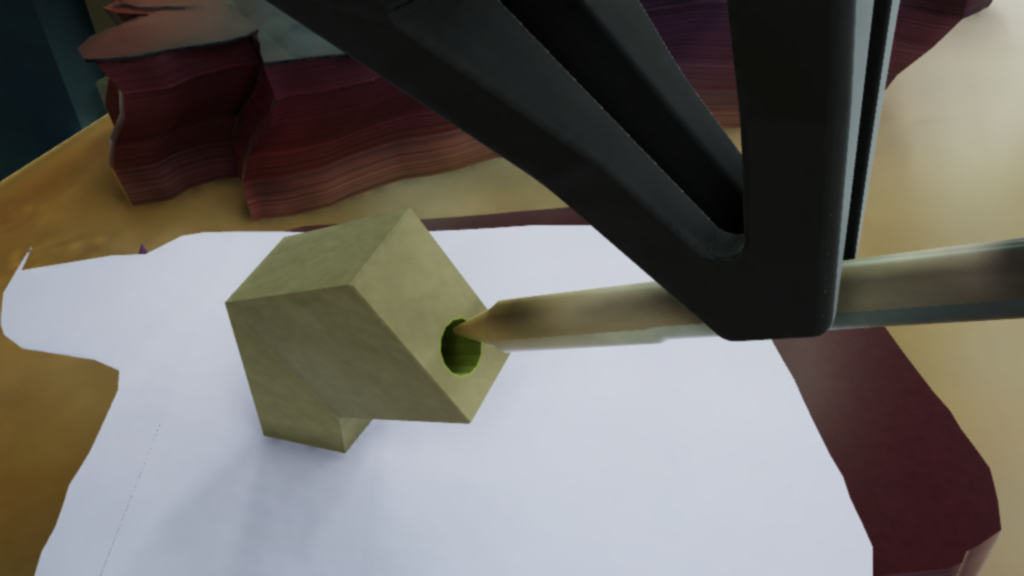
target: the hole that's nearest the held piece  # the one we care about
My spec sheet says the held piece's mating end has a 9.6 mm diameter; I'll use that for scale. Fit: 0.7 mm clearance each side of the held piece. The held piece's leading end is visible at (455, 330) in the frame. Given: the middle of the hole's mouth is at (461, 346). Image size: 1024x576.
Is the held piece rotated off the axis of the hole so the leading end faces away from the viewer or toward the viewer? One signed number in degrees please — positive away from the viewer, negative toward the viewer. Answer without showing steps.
+1
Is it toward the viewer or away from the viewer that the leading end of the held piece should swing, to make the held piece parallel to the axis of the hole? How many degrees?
1 degree toward
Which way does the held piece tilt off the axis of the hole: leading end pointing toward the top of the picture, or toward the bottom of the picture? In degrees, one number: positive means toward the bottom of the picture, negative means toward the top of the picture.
+1
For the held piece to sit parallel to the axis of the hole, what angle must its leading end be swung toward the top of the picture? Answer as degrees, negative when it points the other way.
+1
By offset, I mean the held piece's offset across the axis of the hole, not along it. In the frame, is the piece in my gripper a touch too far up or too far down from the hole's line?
up
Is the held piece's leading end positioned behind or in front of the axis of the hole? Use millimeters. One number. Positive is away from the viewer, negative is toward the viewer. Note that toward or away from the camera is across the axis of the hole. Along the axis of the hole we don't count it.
-2.2
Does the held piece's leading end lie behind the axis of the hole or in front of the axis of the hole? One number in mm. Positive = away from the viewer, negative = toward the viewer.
-2.2
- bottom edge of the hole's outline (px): (463, 375)
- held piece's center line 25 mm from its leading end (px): (556, 321)
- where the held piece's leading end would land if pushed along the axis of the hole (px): (452, 330)
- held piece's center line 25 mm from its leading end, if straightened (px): (558, 323)
